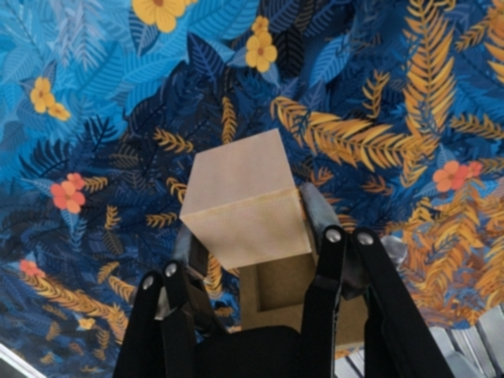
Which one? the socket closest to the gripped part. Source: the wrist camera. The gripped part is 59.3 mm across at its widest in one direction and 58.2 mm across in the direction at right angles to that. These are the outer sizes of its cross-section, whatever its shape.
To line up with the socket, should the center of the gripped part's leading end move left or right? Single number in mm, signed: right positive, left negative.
0.4
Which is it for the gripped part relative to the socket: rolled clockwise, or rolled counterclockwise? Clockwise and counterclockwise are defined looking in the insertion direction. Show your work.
Across its leading end, its midline runs from (226, 234) to (301, 217)
Matched to the socket, that would run from (226, 235) to (301, 216)
So it's rolled about 2° clockwise
Final answer: Clockwise
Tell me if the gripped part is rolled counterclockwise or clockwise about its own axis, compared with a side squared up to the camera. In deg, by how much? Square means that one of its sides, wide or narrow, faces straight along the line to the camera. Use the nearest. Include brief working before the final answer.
Across its leading end, its midline runs from (226, 234) to (301, 217)
Square to the camera, that would run from (227, 243) to (297, 209)
So it's rolled about 15° clockwise
Final answer: Clockwise, 15°
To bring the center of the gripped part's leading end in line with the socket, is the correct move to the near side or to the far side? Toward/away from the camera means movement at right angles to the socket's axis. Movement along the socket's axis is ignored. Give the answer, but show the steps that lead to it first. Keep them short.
Leading end at (263, 226), socket at (284, 272)
Gap along the axis ≈ 69.6 mm
Pushed straight in, it lands at (281, 266)
Its miss has a component of 5.9 px to the far side
Scale that way ≈ 1.0 px/mm
Offset = 5.9 / 1.0 = 5.9 mm
Final answer: Near side
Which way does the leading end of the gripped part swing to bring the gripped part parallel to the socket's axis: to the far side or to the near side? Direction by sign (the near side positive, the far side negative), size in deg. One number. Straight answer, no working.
0
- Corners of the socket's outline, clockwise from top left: (251, 251), (307, 237), (327, 299), (257, 312)
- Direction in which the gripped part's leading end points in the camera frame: [0.31, 0.69, 0.65]
